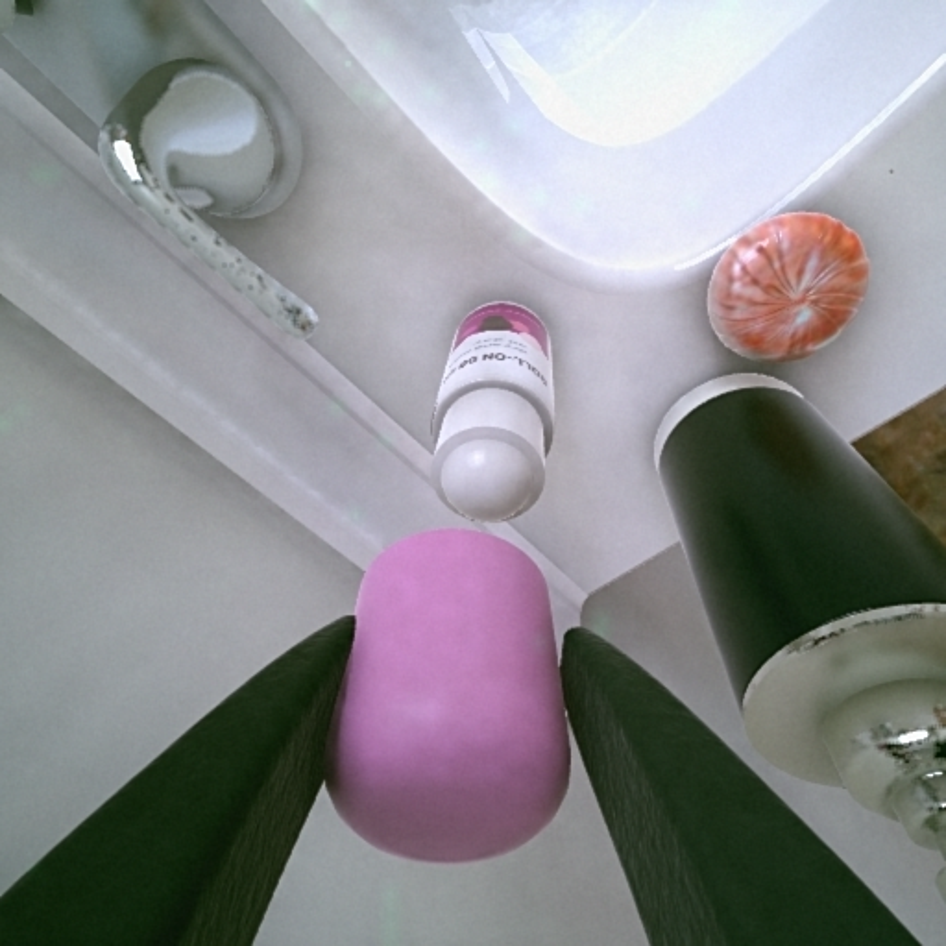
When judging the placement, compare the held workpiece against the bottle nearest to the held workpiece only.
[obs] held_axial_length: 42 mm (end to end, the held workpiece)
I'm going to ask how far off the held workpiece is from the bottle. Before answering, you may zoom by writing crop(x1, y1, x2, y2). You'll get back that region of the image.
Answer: crop(240, 330, 700, 790)
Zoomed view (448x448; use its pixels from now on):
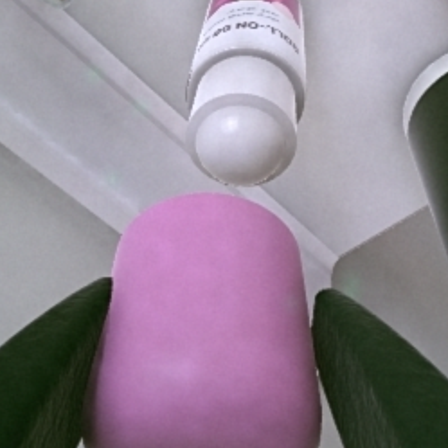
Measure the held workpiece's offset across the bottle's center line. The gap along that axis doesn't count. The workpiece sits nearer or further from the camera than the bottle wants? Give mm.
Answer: Nearer, 1.1 mm.
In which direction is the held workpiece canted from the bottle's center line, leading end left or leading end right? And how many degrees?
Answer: Left, 4 degrees
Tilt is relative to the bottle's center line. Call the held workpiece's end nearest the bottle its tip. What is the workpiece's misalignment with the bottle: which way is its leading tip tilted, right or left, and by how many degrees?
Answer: Left, 4 degrees
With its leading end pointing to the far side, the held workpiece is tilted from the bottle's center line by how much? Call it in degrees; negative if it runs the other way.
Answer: 1
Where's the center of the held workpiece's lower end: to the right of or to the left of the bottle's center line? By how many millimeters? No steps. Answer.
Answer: Left, 3.7 mm
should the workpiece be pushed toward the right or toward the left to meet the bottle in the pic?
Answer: toward the right
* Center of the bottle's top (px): [238, 166]
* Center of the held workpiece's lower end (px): [208, 264]
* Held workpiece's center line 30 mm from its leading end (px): [202, 404]
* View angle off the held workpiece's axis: 45 degrees
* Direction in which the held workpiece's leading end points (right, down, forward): [0.00, -0.53, 0.85]
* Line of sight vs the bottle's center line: 36 degrees
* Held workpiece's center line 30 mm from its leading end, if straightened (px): [187, 404]
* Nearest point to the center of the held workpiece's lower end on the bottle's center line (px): [226, 271]
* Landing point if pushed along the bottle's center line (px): [224, 161]
